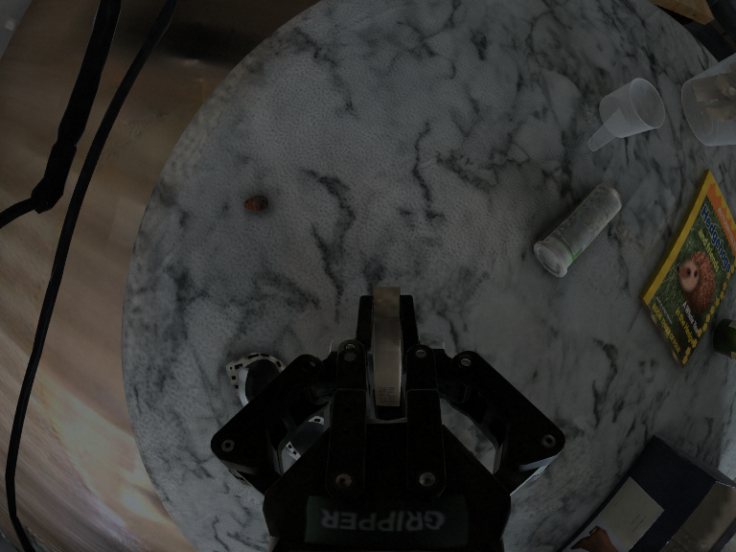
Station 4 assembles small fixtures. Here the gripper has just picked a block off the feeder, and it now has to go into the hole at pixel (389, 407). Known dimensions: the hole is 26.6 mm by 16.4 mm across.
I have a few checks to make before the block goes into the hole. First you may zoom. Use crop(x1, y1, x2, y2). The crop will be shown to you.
crop(280, 260, 500, 480)
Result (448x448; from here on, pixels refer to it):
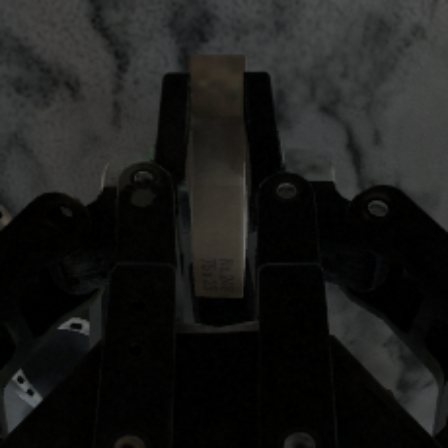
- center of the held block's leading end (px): (221, 266)

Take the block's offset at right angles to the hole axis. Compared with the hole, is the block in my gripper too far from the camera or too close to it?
It's too far from the camera.
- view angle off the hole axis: 32°
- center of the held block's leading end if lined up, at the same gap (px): (223, 294)
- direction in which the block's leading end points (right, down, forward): [0.09, 0.82, 0.56]
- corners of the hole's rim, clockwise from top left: (193, 269), (243, 263), (255, 332), (202, 338)
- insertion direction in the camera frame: [0.08, 0.81, 0.58]

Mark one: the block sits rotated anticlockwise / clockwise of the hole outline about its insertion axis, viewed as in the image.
clockwise

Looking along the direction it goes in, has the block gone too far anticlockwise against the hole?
No
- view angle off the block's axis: 36°
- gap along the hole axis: 3.5 mm

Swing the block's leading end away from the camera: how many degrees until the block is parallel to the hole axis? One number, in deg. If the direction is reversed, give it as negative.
+1

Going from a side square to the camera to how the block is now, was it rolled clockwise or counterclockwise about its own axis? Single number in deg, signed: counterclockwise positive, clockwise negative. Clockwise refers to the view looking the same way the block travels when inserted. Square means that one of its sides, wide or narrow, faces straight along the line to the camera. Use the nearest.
-7
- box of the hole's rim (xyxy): [193, 263, 255, 338]
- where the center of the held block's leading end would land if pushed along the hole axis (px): (222, 272)
